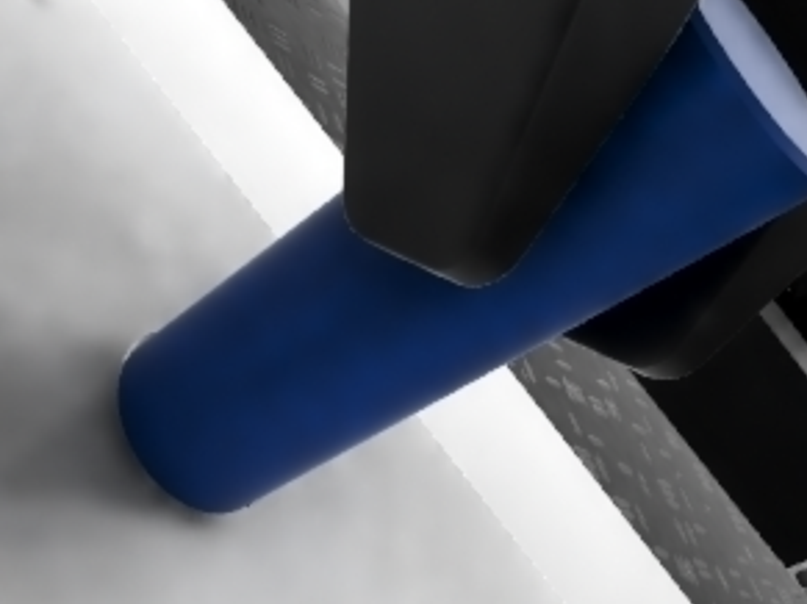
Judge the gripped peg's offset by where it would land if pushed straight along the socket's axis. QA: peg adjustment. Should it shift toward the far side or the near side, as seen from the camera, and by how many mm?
Far side, 3.6 mm
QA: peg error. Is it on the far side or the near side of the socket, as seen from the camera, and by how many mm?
Near side, 3.6 mm
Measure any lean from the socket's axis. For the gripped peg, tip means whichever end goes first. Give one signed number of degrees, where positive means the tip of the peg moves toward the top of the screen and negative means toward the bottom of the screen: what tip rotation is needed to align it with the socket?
-2
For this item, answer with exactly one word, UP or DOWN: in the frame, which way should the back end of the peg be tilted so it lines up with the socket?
UP
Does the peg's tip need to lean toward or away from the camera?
It needs to lean toward the camera.
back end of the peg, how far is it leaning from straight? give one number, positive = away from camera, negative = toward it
-5°
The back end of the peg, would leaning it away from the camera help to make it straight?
Yes
